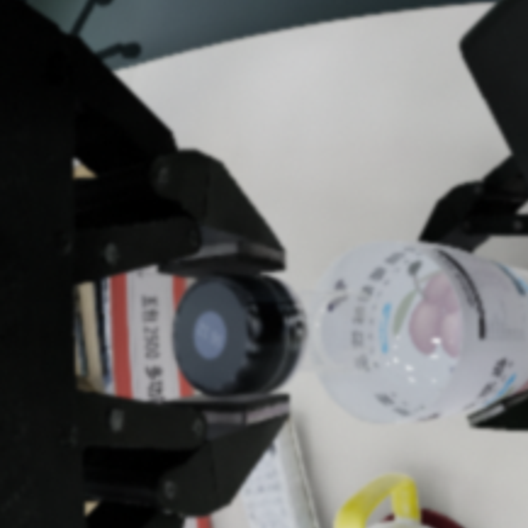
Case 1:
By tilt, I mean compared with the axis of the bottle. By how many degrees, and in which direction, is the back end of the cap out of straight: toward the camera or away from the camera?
3°, toward the camera

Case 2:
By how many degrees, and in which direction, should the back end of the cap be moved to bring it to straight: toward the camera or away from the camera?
3°, away from the camera

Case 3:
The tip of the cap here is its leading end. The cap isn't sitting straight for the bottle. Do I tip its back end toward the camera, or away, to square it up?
Away

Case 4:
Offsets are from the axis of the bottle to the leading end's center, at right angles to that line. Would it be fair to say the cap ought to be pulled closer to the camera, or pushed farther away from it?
pushed

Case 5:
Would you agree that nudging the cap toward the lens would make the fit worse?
Yes

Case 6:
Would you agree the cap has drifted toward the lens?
Yes
